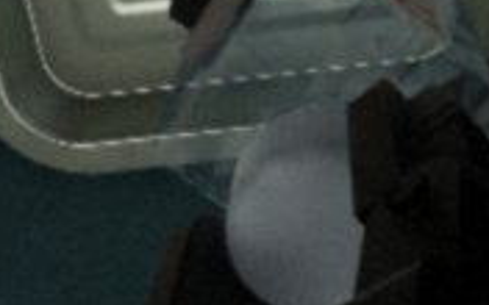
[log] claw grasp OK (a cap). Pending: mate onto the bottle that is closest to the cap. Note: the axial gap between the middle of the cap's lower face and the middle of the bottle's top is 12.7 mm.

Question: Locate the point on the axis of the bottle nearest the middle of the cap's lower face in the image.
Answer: [327, 191]

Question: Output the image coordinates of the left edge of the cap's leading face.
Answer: [232, 190]

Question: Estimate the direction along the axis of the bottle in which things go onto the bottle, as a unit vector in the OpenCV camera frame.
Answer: [0.05, -0.46, 0.89]

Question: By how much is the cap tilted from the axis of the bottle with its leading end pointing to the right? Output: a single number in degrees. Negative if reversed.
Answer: +0.3

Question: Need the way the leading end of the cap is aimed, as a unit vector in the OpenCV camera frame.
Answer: [0.05, -0.39, 0.92]

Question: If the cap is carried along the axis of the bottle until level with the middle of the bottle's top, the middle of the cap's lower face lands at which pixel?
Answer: [325, 153]

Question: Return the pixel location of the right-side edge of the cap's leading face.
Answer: [419, 191]

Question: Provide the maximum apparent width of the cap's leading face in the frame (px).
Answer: 187

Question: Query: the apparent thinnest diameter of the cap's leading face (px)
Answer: 167

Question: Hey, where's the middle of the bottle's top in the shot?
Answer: [327, 153]

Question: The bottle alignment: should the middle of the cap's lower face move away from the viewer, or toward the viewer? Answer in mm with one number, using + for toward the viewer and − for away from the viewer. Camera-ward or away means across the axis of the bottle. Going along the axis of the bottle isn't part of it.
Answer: -0.1

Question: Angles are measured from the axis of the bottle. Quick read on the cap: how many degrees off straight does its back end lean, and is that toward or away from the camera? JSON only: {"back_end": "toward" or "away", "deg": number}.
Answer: {"back_end": "toward", "deg": 4.1}

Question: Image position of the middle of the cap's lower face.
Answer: [325, 191]
